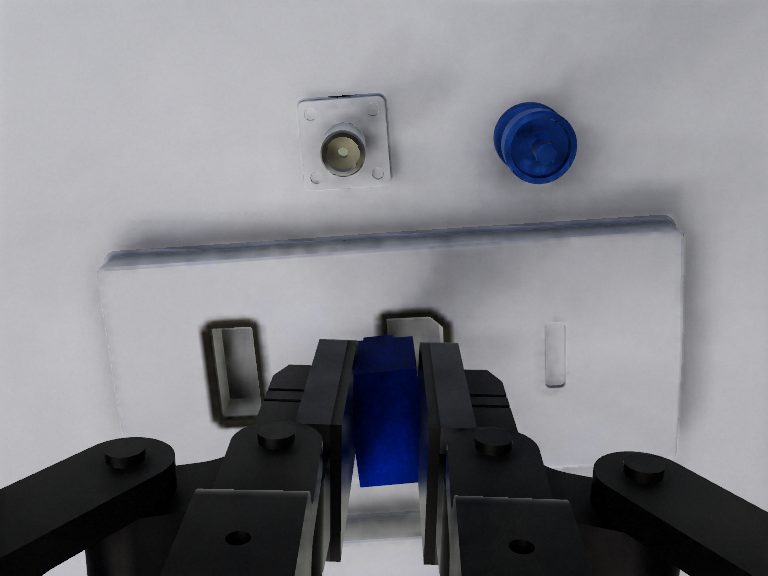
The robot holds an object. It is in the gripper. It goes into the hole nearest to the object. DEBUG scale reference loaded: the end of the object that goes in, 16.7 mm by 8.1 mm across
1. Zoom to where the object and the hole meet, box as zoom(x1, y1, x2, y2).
zoom(310, 220, 530, 440)
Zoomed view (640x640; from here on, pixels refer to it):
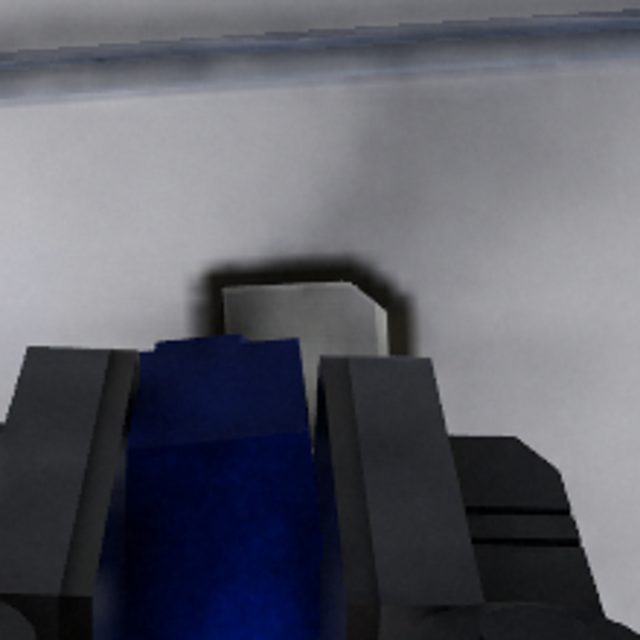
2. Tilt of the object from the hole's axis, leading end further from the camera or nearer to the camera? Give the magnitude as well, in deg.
1° further
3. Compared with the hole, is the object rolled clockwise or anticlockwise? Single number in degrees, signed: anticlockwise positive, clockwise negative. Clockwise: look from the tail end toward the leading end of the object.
3
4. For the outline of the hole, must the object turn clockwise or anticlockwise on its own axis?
Clockwise
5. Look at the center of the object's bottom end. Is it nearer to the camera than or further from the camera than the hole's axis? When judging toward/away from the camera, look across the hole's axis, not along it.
Nearer
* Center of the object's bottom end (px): [226, 451]
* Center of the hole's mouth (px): [312, 417]
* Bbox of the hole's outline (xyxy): [224, 283, 397, 548]
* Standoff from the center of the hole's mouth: 6.6 mm
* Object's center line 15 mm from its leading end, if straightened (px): [228, 543]
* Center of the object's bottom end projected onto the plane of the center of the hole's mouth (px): [225, 415]
